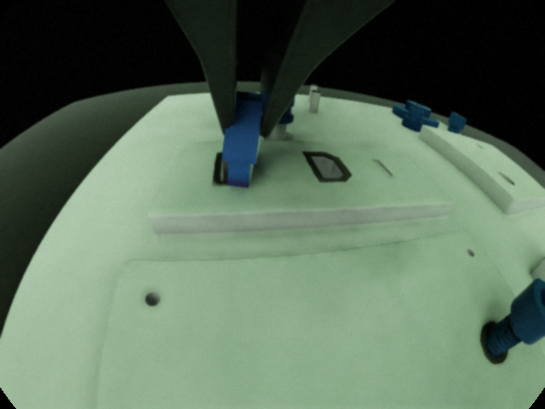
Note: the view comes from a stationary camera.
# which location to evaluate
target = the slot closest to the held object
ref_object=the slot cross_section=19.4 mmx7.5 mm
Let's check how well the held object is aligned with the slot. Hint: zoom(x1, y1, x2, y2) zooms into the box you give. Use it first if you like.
zoom(160, 100, 340, 280)
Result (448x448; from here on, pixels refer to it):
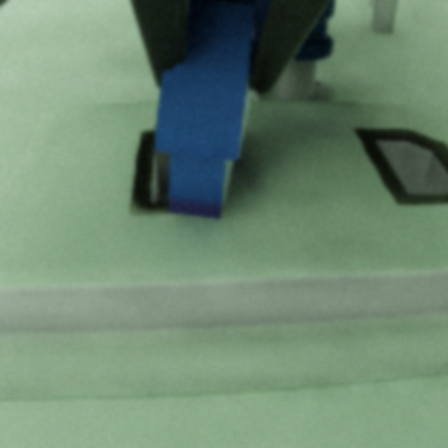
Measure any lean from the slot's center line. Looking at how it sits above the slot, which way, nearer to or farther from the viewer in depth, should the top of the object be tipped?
Away from the viewer
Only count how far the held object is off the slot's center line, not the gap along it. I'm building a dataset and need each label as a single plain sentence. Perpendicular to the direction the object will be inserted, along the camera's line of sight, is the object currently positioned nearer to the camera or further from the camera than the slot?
It is positioned nearer to the camera.
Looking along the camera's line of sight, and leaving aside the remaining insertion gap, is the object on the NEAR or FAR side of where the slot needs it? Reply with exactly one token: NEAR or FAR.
NEAR
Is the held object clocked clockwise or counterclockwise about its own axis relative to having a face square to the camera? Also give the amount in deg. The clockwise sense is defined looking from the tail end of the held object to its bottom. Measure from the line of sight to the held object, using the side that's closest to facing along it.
Clockwise, 7 degrees
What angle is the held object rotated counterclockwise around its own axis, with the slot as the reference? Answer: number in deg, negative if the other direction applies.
-11
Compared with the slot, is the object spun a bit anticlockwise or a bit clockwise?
clockwise
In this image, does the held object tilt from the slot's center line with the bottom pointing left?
Yes
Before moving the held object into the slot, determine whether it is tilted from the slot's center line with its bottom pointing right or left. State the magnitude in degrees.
Left, 3 degrees
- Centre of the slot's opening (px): [177, 165]
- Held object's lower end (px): [205, 176]
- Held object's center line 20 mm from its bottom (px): [216, 38]
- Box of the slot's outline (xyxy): [148, 135, 205, 202]
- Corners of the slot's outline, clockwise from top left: [154, 136], [201, 135], [205, 201], [148, 202]
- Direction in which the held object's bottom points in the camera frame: [-0.13, 0.75, 0.65]
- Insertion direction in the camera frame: [-0.07, 0.77, 0.63]
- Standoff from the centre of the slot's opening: 0.9 mm
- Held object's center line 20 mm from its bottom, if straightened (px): [207, 35]
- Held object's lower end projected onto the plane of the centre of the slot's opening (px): [205, 181]
